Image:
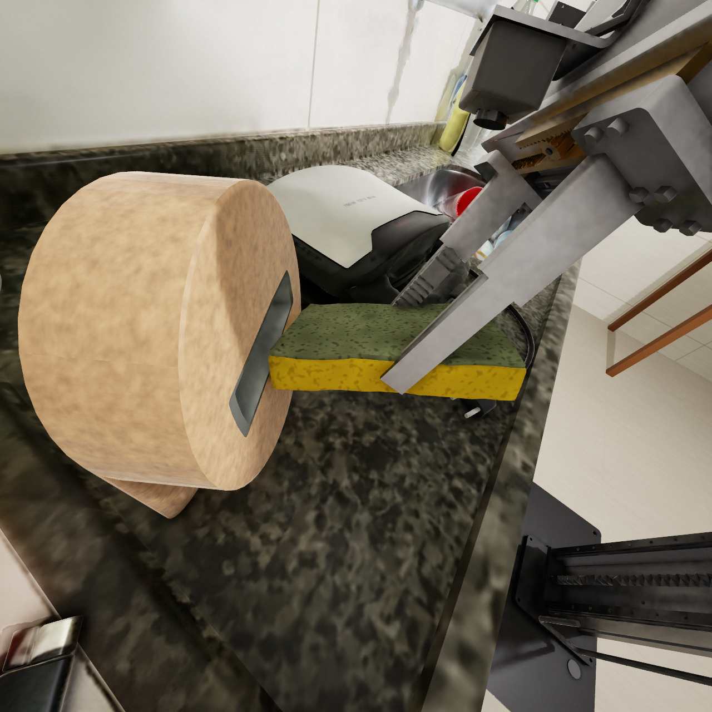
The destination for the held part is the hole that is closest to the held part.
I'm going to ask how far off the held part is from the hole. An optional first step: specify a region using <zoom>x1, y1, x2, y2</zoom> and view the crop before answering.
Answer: <zoom>120, 110, 510, 500</zoom>
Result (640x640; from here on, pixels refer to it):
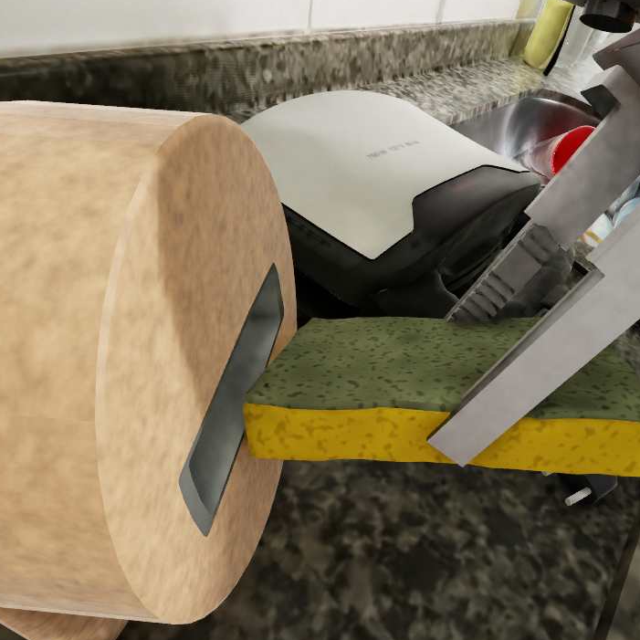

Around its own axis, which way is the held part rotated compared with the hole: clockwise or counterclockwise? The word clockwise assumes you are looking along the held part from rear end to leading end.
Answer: clockwise

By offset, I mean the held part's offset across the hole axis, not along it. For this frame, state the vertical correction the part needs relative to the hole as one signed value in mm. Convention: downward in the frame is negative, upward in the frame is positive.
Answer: -2.2 mm

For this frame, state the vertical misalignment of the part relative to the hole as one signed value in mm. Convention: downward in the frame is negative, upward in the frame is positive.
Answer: +2.2 mm

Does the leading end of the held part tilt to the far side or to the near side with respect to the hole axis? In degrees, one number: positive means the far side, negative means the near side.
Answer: 3

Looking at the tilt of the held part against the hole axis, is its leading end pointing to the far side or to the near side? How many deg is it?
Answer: 3° to the far side

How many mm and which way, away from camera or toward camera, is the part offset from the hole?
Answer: 25.5 mm away from the camera.

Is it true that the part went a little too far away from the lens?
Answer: Yes

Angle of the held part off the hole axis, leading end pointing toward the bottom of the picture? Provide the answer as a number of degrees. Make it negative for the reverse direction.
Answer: 3

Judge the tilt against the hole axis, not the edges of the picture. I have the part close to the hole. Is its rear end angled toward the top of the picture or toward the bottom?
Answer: Top

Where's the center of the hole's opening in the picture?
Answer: [245, 377]

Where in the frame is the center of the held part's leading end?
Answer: [282, 373]

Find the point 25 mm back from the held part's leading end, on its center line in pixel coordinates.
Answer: [355, 376]

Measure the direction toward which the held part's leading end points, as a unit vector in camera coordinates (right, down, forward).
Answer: [-1.00, -0.04, 0.08]

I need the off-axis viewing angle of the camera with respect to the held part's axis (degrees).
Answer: 73

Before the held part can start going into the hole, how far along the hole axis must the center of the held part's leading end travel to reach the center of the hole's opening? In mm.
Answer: 3.9 mm

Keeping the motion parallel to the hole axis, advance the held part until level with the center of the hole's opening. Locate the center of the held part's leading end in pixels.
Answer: [270, 372]

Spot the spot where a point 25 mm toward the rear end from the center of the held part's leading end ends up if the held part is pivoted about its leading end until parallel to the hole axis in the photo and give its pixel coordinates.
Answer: [355, 379]
